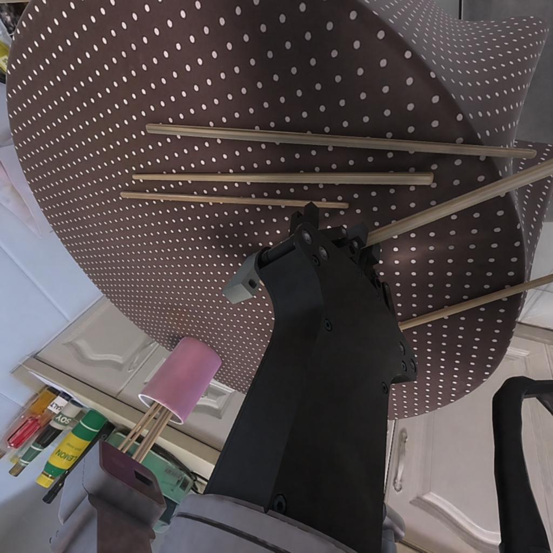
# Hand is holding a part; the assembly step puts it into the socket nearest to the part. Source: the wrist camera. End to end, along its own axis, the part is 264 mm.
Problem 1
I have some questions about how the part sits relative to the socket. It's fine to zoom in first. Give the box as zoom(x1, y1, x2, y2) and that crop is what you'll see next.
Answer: zoom(220, 220, 320, 320)
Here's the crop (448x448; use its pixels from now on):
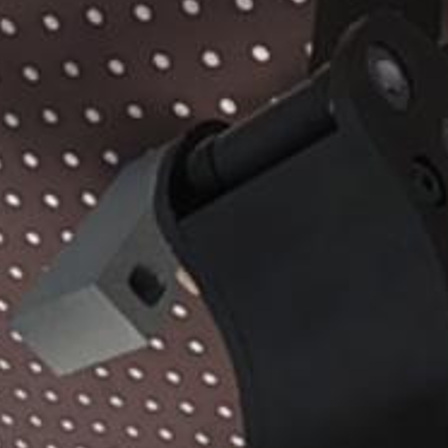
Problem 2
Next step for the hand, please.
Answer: Swing the part's back end 3.5 degrees further from the camera, pivoting on its leading end. Move the part 2 mm toward the top of the picture and 2 mm further from the camera. Then guide it straight in.
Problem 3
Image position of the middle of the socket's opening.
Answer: (147, 283)
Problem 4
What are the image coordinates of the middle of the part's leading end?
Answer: (189, 276)
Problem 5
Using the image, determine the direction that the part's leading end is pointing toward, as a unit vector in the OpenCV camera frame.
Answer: [-0.63, 0.25, 0.73]
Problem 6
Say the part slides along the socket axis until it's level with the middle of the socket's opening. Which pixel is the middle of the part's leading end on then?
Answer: (143, 294)
